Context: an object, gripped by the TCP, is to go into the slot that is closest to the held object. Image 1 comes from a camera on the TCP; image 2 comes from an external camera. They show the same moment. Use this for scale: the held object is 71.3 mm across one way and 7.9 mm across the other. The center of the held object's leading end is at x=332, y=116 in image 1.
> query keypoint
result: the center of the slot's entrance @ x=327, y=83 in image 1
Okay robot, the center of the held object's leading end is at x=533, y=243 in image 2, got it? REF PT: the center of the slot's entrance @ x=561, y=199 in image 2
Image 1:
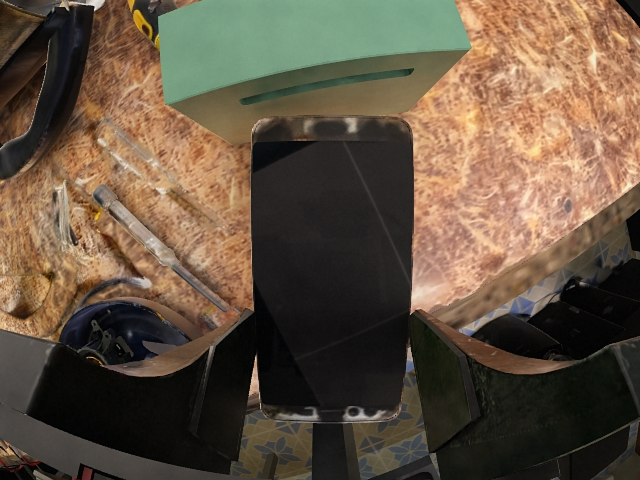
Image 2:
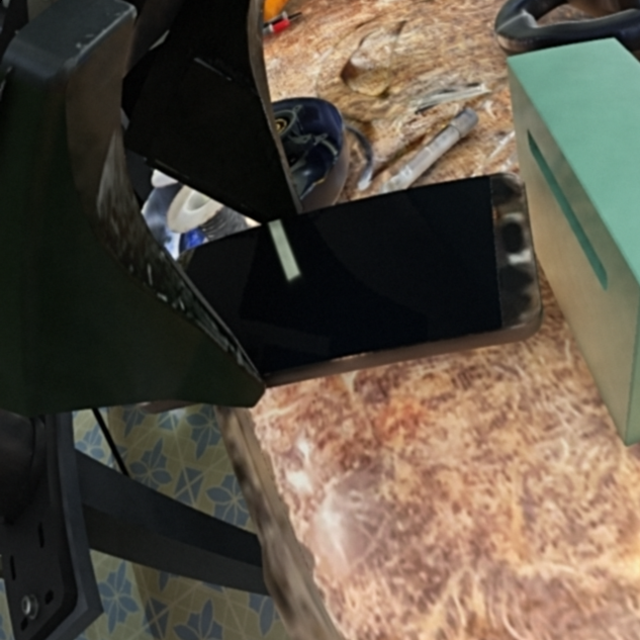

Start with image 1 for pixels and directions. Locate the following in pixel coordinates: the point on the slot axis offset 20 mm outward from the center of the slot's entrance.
x=338, y=129
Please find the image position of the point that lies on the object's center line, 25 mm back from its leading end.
x=332, y=171
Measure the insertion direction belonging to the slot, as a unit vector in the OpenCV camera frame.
[-0.20, -0.97, -0.11]
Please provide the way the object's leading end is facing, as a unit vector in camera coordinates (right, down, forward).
[0.00, -1.00, -0.09]
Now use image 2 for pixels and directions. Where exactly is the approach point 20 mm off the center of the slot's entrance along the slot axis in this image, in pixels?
x=498, y=218
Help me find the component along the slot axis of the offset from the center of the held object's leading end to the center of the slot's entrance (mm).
10.5
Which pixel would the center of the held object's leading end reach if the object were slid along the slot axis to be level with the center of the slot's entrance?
x=563, y=233
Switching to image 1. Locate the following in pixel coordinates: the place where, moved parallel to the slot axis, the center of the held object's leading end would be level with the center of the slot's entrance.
x=327, y=95
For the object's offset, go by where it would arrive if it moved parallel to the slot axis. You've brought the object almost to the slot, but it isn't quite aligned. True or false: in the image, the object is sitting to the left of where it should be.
True
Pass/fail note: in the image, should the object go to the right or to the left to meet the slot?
To the right
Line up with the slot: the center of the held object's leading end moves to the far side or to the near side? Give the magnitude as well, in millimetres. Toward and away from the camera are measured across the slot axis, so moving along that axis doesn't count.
15.0 mm to the near side
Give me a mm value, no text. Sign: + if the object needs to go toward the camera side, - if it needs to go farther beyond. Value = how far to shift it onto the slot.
15.0
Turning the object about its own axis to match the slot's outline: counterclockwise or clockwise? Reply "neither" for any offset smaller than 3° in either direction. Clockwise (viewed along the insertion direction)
neither
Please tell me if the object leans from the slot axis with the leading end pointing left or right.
right
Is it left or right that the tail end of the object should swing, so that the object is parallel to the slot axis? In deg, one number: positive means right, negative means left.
+11
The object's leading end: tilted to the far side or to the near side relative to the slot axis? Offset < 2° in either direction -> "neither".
far side
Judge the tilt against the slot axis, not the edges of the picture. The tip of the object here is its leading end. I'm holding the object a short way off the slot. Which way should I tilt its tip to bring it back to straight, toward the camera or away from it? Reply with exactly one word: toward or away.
toward
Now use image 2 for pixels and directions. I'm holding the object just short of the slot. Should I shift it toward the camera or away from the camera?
I should shift it toward the camera.
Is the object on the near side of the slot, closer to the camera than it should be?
No
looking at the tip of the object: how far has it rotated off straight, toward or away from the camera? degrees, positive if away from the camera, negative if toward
-7°
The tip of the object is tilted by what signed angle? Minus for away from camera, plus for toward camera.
+7°
